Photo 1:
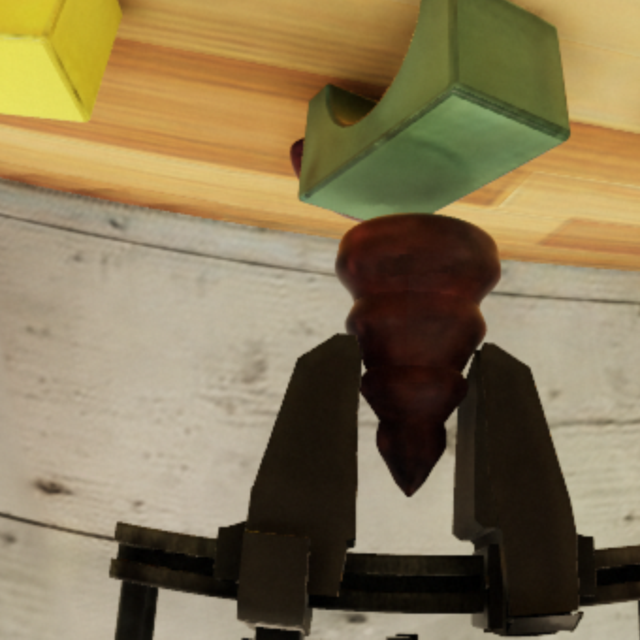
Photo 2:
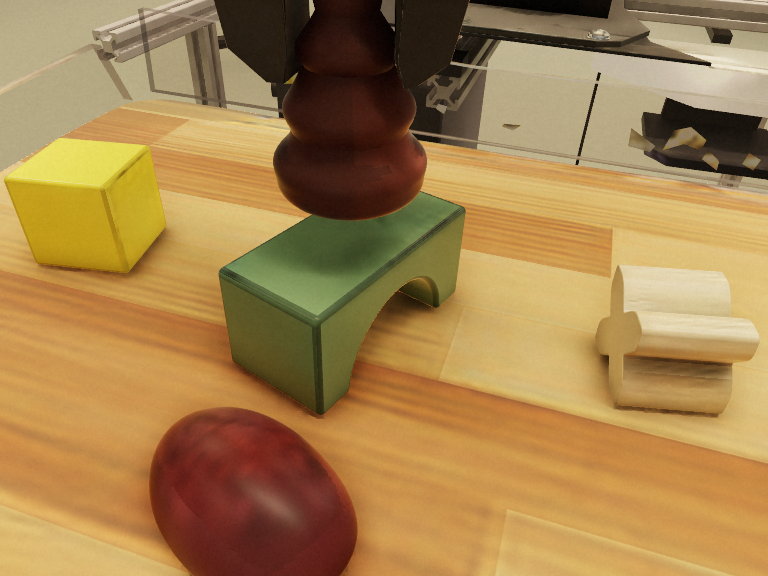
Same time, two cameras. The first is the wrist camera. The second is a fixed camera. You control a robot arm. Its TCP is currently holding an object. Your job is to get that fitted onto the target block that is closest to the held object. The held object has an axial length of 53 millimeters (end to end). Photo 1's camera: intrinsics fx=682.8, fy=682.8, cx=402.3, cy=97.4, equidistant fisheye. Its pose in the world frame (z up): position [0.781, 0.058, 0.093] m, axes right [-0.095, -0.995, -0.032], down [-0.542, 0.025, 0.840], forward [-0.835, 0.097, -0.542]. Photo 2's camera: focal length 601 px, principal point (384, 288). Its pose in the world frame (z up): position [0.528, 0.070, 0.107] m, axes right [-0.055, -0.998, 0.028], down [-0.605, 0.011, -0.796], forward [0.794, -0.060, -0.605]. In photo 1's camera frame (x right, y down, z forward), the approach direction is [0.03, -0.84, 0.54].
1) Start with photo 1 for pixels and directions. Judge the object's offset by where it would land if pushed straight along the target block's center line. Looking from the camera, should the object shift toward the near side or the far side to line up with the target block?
Near side
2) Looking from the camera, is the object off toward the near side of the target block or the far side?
Far side
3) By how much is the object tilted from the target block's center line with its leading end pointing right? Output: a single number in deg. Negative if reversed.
1
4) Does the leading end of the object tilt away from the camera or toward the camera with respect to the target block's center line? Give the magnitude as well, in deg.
0°
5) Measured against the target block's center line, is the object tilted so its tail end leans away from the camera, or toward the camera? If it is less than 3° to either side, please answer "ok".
ok
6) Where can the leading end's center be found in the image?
(419, 236)
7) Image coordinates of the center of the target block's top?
(421, 175)
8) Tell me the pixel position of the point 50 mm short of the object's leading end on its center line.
(409, 483)
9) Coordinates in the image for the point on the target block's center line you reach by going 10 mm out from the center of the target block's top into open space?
(420, 219)
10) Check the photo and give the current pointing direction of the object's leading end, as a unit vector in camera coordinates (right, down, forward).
[0.04, -0.84, 0.53]
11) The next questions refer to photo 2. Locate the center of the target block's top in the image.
(353, 234)
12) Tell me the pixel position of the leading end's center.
(351, 191)
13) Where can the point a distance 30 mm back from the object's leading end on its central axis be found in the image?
(348, 55)
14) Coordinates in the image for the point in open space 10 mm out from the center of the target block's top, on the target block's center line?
(352, 197)
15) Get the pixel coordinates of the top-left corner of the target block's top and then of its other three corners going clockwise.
(214, 268), (378, 172), (469, 205), (316, 323)
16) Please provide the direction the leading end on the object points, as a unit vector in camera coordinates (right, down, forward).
[-0.02, 0.79, 0.61]
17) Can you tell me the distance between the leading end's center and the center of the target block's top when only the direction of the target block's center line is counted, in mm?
13 mm
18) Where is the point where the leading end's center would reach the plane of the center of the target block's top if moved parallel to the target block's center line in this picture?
(351, 239)
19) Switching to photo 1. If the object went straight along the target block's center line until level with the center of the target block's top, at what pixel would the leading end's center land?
(420, 180)
